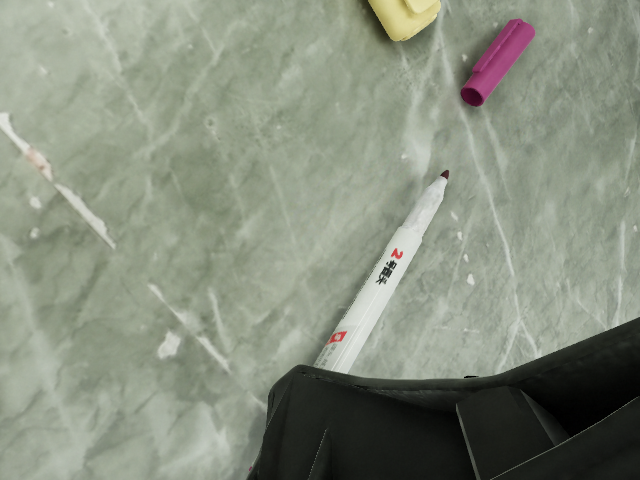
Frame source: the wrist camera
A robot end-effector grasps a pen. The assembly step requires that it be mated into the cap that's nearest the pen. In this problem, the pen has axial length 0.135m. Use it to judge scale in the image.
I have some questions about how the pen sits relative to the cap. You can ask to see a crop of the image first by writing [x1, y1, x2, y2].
[380, 50, 560, 230]
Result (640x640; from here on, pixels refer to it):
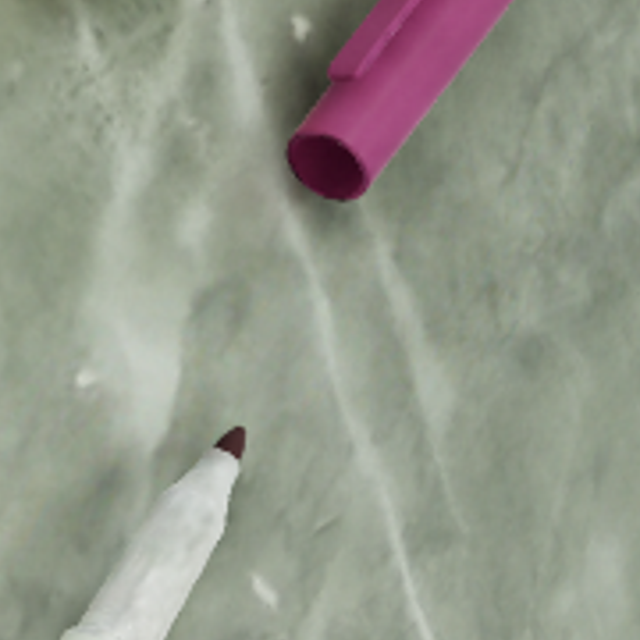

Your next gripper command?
Swing the pen's rear end 4.2° left and 12.8° away from the camera, pivoting on its leading end. Shift the pen 10.1 mm left. Then slide it straight in.
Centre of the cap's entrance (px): [326, 167]
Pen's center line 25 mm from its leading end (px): [147, 588]
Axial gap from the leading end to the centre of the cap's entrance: 32.8 mm
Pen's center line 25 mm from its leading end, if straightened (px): [117, 596]
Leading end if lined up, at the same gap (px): [170, 372]
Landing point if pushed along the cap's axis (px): [395, 220]
